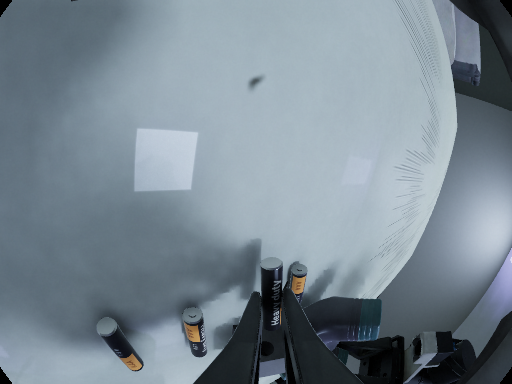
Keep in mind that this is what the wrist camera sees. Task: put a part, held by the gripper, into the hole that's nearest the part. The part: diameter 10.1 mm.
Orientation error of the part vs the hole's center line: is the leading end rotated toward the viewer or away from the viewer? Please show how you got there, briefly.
Leading end at (271, 325)
30 mm back along its center line: (271, 286)
If it were straight, that would be at (282, 292)
The difference has a component of 3.1 px away from the viewer
At about 1.52 px/mm, that's 3.1 / 1.52 = 2.0 mm
Its tail end leans asin(2.0 / 30) = 4° that way, so its leading end points toward the viewer
Answer: toward
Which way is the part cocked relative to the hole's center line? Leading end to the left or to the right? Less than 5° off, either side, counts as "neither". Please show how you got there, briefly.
Leading end at (271, 325)
30 mm back along its center line: (271, 286)
If it were straight, that would be at (282, 292)
The difference has a component of 12.4 px to the left
At about 2.13 px/mm, that's 12.4 / 2.13 = 5.8 mm
Its tail end leans asin(5.8 / 30) = 11° that way, so its leading end points to the right
Answer: right
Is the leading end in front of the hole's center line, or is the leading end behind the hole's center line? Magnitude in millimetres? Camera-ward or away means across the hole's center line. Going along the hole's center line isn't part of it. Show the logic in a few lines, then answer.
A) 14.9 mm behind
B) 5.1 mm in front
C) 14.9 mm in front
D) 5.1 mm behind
Leading end at (271, 325), hole at (265, 348)
Gap along the axis ≈ 19.4 mm
Pushed straight in, it lands at (265, 341)
Its miss has a component of 6.9 px away from the viewer
Scale that way ≈ 1.35 px/mm
Offset = 6.9 / 1.35 = 5.1 mm
Answer: D
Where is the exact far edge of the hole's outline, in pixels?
(267, 341)
